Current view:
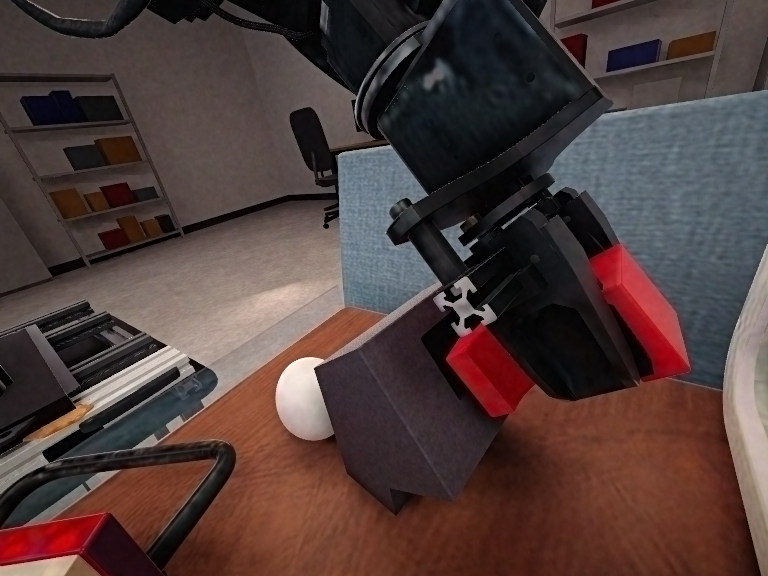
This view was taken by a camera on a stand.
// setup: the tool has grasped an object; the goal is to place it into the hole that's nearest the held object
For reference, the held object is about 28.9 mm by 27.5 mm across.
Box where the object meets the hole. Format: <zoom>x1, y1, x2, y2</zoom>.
<zoom>330, 140, 710, 520</zoom>
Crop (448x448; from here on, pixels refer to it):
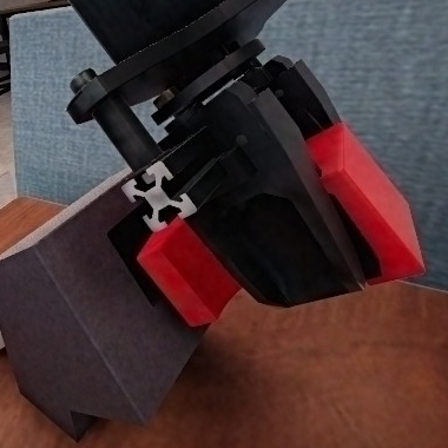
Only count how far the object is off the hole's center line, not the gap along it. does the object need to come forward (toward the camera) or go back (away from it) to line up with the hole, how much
forward, 2 mm
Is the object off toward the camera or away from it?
away
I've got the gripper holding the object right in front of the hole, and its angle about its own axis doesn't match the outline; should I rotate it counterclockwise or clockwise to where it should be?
Rotate it 5.6° clockwise.
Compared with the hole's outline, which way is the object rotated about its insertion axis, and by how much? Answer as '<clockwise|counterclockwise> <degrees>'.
counterclockwise 5.6
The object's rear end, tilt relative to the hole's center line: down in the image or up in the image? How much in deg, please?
up, 6.3°
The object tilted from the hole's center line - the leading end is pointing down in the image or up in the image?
down
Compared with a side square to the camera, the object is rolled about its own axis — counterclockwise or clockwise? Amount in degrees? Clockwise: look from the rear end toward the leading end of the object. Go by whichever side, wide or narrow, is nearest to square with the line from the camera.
counterclockwise, 25.8°
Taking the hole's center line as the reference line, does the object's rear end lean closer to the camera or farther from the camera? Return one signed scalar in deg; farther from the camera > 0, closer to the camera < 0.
4.8
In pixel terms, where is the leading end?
(177, 265)
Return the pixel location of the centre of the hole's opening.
(153, 246)
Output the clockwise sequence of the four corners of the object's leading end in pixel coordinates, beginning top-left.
(165, 211), (213, 270), (190, 328), (134, 259)
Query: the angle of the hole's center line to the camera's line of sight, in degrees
47.0°
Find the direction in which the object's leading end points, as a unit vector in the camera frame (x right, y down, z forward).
[-0.57, 0.46, 0.69]
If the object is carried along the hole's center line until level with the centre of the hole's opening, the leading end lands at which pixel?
(164, 268)
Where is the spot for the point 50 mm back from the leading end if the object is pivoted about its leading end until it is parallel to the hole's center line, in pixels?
(339, 228)
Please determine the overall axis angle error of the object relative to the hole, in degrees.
7.9°
